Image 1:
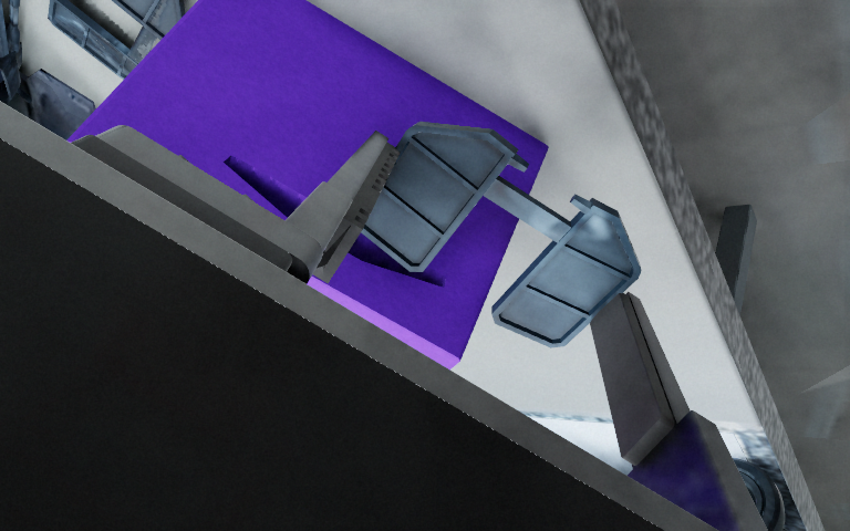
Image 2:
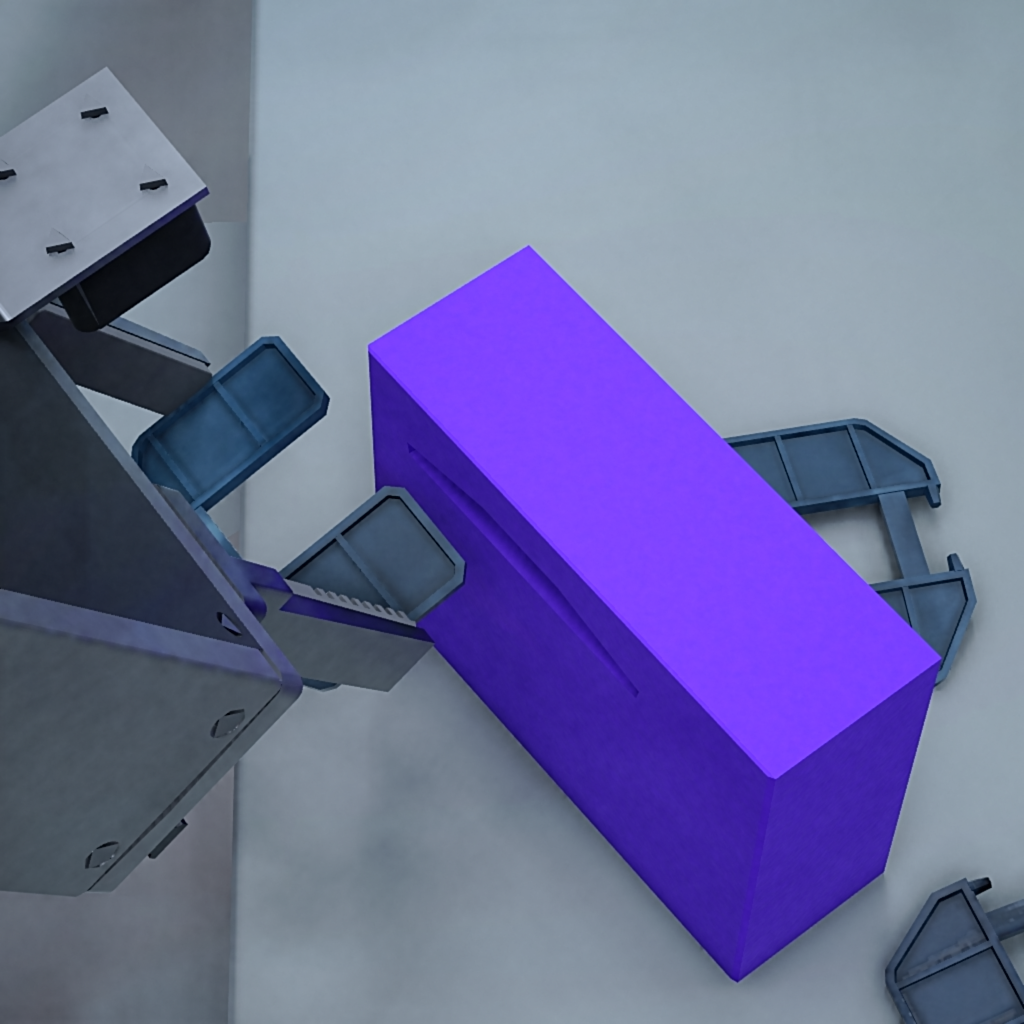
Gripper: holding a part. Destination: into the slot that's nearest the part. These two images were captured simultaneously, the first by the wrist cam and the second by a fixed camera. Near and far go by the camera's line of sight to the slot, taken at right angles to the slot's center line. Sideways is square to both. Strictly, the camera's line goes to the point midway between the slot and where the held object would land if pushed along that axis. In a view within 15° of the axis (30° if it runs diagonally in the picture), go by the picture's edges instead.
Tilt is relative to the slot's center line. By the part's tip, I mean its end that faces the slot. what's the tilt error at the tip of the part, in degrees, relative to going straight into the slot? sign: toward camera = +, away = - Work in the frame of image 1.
+19°
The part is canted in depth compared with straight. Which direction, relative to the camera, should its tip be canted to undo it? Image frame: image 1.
Away from the camera
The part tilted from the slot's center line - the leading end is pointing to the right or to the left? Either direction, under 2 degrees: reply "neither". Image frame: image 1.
neither
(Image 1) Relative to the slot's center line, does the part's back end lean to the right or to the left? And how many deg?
right, 1 degree
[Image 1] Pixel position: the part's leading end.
[455, 290]
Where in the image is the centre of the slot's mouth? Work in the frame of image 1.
[333, 228]
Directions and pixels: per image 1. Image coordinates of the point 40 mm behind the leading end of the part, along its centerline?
[546, 182]
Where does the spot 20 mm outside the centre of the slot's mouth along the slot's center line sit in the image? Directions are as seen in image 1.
[354, 189]
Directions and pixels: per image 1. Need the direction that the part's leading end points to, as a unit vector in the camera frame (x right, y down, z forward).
[-0.48, 0.62, 0.62]
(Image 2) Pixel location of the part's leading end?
[368, 445]
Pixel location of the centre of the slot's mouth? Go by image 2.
[520, 560]
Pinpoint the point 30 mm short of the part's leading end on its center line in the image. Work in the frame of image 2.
[238, 550]
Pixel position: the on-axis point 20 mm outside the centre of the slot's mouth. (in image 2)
[430, 620]
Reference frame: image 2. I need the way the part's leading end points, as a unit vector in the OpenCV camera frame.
[0.78, -0.63, 0.04]
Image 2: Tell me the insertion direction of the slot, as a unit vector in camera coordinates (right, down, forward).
[0.78, -0.52, 0.34]
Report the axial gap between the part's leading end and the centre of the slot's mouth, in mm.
7 mm
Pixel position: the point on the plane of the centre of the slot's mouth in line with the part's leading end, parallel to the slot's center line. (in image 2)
[401, 424]
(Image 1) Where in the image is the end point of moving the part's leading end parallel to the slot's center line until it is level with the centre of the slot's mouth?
[444, 301]
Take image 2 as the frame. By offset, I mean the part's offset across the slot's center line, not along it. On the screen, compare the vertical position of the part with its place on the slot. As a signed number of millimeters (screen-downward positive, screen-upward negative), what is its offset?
-32 mm
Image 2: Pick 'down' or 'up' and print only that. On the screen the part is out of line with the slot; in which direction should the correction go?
down
